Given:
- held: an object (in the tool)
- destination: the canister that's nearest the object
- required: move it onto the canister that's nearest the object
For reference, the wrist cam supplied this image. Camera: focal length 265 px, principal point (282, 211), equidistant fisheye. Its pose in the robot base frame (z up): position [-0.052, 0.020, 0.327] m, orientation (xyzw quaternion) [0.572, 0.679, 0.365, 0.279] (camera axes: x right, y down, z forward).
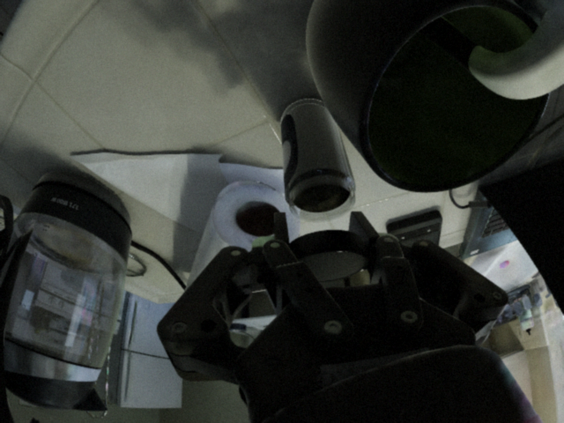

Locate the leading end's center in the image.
(324, 249)
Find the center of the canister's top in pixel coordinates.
(321, 197)
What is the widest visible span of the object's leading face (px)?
80
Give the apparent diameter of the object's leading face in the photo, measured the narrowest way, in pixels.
34
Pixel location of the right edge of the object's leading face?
(363, 243)
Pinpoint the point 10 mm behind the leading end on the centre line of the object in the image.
(326, 266)
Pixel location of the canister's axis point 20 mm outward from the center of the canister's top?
(325, 225)
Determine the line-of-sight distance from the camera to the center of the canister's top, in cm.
15.9 cm
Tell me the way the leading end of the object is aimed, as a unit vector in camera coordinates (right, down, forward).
[-0.03, -0.83, 0.56]
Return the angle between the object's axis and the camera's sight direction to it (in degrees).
64.7
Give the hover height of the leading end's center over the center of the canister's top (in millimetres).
31
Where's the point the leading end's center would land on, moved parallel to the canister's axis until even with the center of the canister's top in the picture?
(318, 205)
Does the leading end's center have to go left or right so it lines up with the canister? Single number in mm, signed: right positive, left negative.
3
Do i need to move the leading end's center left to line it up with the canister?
No
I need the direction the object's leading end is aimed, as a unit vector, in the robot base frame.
[-0.02, 0.00, -1.00]
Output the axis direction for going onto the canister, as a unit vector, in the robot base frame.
[0.00, 0.00, -1.00]
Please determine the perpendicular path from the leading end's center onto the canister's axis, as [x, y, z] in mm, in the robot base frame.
[-8.3, -0.7, 0.0]
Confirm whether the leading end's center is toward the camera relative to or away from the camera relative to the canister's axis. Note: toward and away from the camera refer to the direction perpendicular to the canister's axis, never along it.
Away
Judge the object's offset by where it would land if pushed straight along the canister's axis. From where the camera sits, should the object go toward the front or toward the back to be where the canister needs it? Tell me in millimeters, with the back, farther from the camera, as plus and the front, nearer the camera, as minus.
-8 mm
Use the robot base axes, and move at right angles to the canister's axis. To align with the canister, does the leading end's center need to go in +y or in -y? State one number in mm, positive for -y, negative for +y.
1
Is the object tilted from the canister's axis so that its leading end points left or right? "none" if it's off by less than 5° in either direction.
none
